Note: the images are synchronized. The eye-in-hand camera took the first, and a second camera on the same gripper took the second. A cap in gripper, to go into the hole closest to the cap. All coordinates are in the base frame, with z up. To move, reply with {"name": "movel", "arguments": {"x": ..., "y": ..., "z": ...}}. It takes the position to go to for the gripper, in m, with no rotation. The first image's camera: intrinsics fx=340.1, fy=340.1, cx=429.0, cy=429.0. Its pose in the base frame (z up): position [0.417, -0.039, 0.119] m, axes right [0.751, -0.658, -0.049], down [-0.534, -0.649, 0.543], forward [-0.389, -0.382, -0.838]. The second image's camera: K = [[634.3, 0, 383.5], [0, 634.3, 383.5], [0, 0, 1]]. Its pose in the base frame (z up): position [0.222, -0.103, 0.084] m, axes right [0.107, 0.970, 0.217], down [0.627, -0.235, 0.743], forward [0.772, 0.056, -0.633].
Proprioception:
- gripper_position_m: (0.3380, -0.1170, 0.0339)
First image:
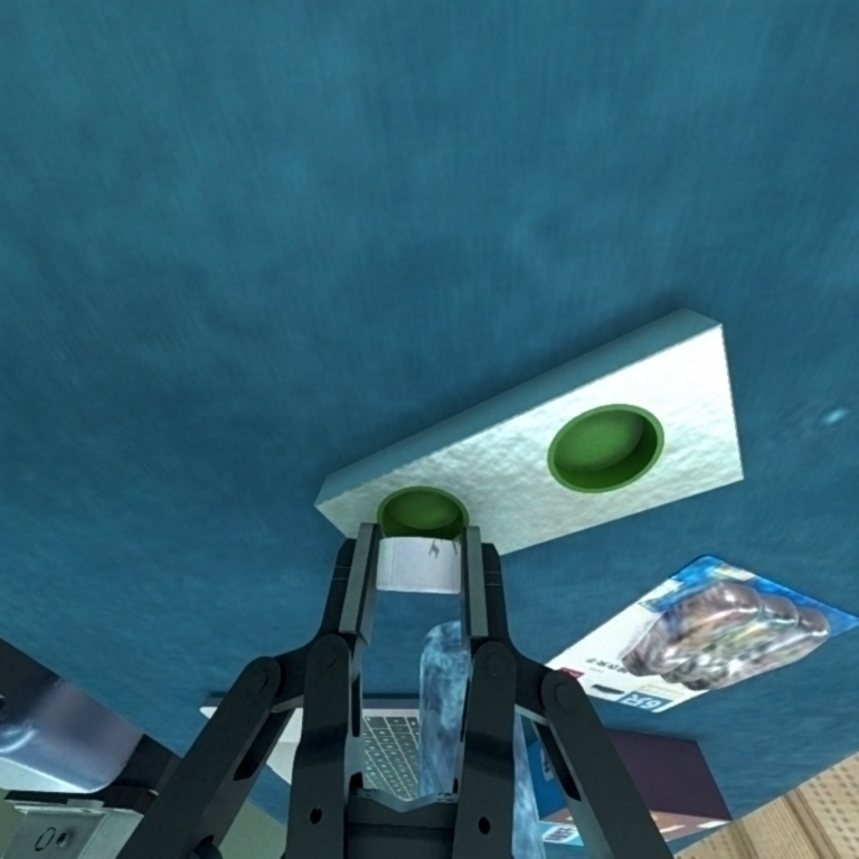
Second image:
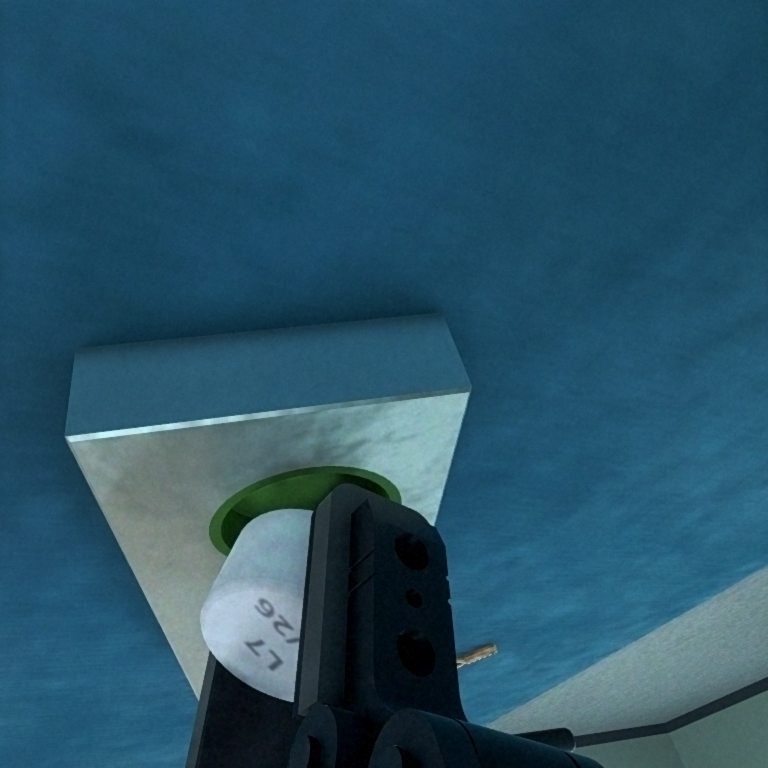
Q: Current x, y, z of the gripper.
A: (0.3380, -0.1170, 0.0339)
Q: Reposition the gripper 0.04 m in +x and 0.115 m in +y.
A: {"name": "movel", "arguments": {"x": 0.3780, "y": -0.0020, "z": 0.0339}}
